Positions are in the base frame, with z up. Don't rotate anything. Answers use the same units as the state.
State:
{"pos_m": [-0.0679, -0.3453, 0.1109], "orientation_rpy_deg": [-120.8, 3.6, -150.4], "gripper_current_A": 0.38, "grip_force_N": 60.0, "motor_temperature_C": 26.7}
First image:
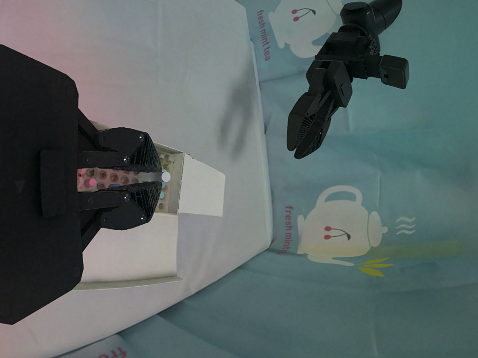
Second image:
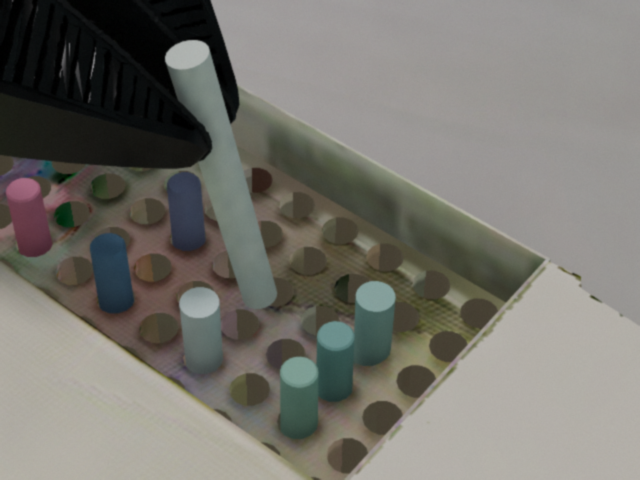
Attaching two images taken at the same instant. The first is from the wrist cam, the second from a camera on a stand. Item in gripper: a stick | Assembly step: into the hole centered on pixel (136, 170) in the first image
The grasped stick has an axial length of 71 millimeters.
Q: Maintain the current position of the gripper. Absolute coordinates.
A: [-0.0679, -0.3453, 0.1109]
